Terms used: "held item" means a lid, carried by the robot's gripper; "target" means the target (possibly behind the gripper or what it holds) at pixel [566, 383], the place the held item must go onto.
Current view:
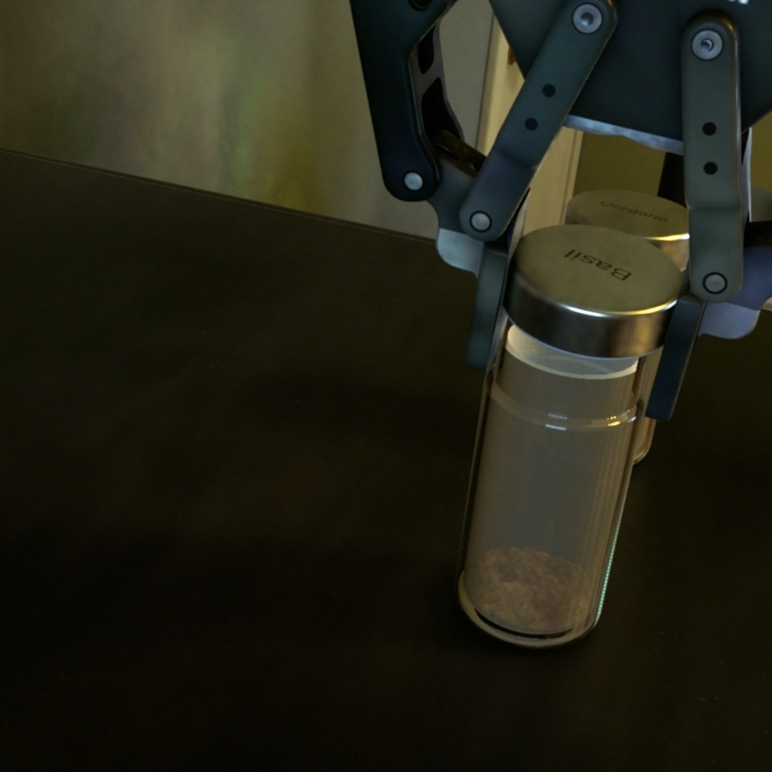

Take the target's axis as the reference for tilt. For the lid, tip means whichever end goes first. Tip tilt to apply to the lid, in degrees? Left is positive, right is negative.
-2.0°
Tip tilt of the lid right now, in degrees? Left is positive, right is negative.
+2.0°
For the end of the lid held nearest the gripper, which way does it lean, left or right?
right
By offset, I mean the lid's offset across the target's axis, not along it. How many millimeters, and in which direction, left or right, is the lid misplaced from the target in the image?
2.1 mm, right
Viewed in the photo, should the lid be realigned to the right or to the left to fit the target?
Left
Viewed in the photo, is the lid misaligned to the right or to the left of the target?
Right
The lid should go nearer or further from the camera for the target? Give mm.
Further, 9.8 mm.
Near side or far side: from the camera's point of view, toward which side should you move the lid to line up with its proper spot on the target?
Far side
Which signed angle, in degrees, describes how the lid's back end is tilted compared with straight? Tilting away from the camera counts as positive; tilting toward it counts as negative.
-6.4°
